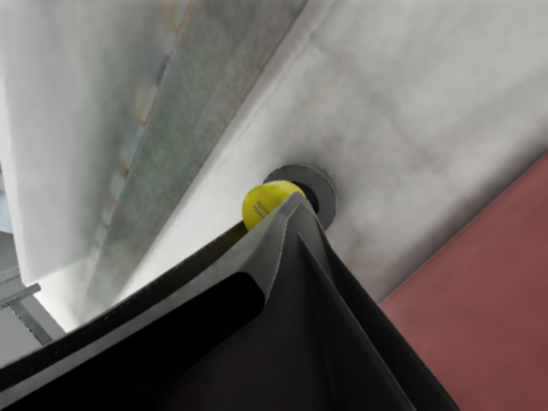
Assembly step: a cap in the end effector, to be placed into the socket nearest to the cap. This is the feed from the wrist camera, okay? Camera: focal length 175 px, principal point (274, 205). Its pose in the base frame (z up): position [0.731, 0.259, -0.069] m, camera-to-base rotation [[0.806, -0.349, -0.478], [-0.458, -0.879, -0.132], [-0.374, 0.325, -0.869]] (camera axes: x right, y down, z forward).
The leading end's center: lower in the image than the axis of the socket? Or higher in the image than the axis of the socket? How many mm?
7.1 mm higher
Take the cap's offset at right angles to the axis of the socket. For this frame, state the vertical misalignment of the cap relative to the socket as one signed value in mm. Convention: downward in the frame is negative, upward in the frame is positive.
+7.1 mm
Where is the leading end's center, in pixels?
(282, 207)
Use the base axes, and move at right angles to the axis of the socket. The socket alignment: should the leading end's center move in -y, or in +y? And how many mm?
6.4 mm -y
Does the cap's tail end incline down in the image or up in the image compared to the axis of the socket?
up
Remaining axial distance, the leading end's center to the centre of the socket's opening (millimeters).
24.5 mm
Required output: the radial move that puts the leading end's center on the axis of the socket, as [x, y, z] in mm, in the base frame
[-3.0, -6.4, 0.0]
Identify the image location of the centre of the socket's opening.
(294, 205)
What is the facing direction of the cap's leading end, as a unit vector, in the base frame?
[0.01, -0.12, -0.99]
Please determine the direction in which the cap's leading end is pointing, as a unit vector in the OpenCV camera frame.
[0.44, -0.22, 0.87]
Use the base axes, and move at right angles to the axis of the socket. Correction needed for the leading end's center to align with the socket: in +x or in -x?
-x
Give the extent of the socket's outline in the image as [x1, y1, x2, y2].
[271, 181, 318, 227]
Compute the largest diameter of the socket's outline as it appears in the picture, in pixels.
48
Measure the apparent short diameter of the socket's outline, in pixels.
44
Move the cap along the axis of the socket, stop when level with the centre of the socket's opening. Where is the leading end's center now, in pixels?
(293, 195)
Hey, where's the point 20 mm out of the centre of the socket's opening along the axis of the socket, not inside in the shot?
(285, 215)
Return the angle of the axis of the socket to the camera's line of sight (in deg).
25.0
